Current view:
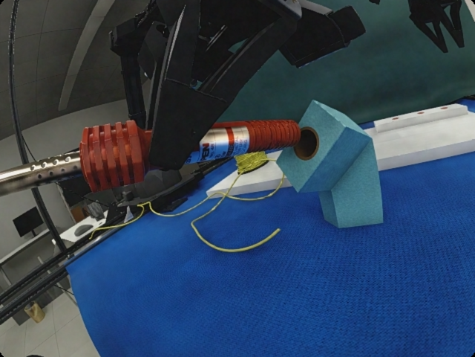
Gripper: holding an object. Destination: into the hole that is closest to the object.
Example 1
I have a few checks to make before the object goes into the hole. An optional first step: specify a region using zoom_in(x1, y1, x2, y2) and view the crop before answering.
zoom_in(200, 30, 360, 190)
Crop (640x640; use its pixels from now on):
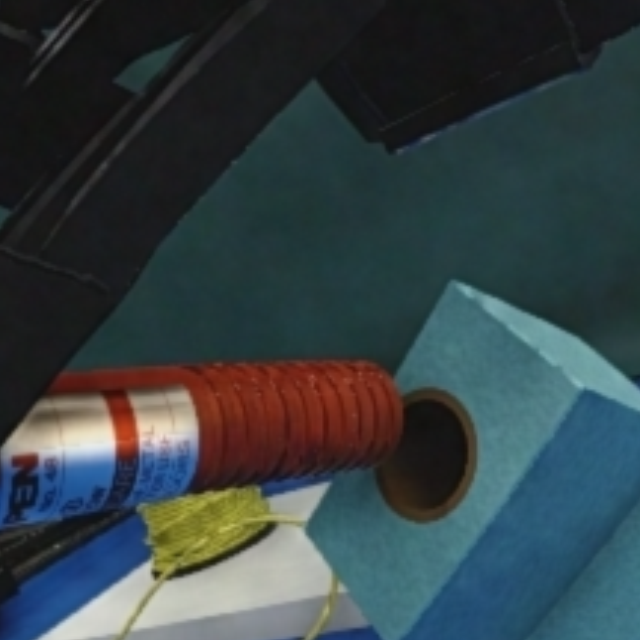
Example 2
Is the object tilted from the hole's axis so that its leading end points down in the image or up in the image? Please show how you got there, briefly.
Leading end at [365, 414]
50 mm back along its center line: [83, 442]
If it were straight, that would be at [78, 364]
The difference has a component of 75.8 px down in the image
At about 8.26 px/mm, that's 75.8 / 8.26 = 9.2 mm
Its rear end leans asin(9.2 / 50) = 11° that way, so its leading end points up in the image
Answer: up
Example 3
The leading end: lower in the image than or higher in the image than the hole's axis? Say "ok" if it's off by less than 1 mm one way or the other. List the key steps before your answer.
Leading end at [365, 414], hole at [423, 454]
Gap along the axis ≈ 8.3 mm
Pushed straight in, it lands at [400, 421]
Its miss has a component of 28.2 px up in the image
Scale that way ≈ 6.18 px/mm
Offset = 28.2 / 6.18 = 4.6 mm
Answer: higher
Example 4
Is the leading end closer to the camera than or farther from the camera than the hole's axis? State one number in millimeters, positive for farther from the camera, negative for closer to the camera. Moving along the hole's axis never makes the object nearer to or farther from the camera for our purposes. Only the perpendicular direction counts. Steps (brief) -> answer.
Leading end at [365, 414], hole at [423, 454]
Gap along the axis ≈ 8.3 mm
Pushed straight in, it lands at [400, 421]
Its miss has a component of 28.5 px farther from the camera
Scale that way ≈ 4.67 px/mm
Offset = 28.5 / 4.67 = 6.1 mm
Answer: 6.1
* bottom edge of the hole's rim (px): [412, 509]
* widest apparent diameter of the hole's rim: 111 px
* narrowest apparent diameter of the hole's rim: 85 px
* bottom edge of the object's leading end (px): [363, 467]
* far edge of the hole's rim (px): [383, 446]
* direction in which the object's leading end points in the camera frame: [0.83, -0.20, 0.52]
